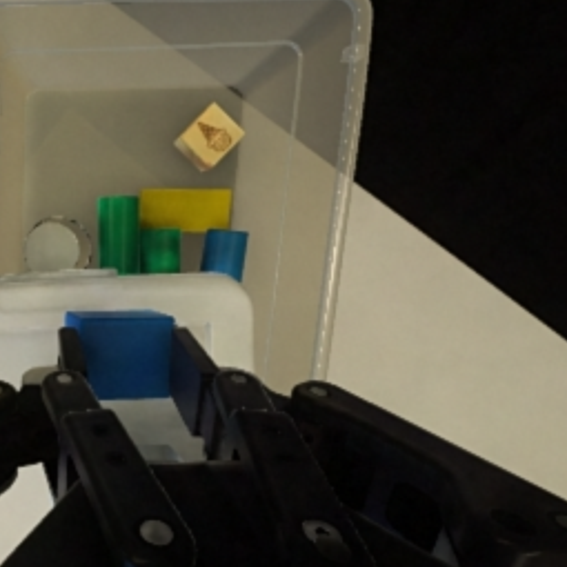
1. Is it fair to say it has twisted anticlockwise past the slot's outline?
Yes
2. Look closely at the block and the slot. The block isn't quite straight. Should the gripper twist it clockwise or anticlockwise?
clockwise
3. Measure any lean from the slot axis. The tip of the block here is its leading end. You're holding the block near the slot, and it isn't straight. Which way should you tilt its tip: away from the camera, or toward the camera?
away
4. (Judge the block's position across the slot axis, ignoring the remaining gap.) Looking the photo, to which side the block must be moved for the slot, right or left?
Right
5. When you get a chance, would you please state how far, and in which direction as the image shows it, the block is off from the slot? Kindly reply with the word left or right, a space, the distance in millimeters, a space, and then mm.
left 7 mm
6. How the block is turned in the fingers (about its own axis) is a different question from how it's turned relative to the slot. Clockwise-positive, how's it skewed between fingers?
-7.3°
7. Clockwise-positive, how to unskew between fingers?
+7.3°
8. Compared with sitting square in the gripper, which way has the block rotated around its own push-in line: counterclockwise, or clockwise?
It has rotated counterclockwise, by 7.3 degrees.
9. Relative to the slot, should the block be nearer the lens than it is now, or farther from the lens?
Nearer
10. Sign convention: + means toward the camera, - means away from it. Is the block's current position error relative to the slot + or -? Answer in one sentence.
The error is -.
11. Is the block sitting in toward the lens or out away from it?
out
